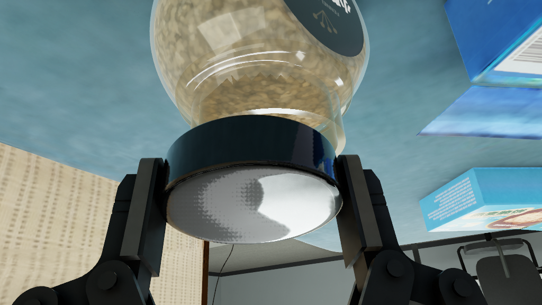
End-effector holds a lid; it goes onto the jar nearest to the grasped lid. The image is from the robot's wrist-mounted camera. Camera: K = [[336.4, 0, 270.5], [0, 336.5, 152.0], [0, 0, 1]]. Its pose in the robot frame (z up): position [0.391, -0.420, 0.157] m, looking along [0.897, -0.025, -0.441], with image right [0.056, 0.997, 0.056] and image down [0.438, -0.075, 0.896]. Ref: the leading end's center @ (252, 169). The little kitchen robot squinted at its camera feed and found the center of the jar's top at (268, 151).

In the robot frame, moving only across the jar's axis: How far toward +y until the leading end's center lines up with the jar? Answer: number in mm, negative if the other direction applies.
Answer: +7
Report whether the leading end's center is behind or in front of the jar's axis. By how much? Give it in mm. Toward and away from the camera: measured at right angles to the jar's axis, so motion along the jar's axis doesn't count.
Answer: 2 mm behind
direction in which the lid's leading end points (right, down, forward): [-0.06, -0.81, 0.58]
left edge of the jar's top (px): (190, 154)
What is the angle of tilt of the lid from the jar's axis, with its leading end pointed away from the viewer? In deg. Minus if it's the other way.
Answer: +9
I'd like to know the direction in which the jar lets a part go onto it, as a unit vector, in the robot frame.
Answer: [0.00, 0.00, -1.00]
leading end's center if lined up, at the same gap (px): (269, 166)
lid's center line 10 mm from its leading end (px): (252, 192)
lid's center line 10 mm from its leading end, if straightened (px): (252, 193)
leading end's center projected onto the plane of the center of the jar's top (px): (251, 154)
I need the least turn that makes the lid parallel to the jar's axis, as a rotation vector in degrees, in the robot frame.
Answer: [1, 9, 0]
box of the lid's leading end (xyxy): [165, 113, 336, 207]
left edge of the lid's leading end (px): (167, 173)
